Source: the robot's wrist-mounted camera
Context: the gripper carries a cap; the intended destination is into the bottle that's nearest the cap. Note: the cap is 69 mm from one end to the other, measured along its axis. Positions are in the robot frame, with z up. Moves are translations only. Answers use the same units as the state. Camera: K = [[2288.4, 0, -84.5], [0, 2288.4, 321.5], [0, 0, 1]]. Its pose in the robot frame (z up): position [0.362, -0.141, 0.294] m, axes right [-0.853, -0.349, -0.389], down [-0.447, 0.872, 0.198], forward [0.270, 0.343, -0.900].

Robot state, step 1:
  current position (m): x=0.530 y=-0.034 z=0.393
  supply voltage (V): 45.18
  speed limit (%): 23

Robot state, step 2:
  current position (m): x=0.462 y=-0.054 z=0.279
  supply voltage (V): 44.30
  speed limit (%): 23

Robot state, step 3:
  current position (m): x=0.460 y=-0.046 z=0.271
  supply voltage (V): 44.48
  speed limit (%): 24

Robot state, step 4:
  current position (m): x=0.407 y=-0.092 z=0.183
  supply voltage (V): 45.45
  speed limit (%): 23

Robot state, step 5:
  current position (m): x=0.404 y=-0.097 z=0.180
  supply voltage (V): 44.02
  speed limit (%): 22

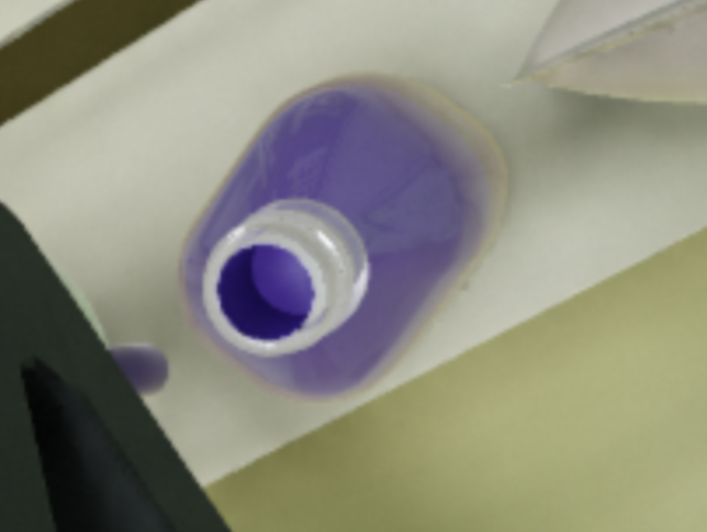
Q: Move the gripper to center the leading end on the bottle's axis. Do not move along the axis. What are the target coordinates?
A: x=0.406 y=-0.093 z=0.180

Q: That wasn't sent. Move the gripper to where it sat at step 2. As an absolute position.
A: x=0.462 y=-0.054 z=0.279
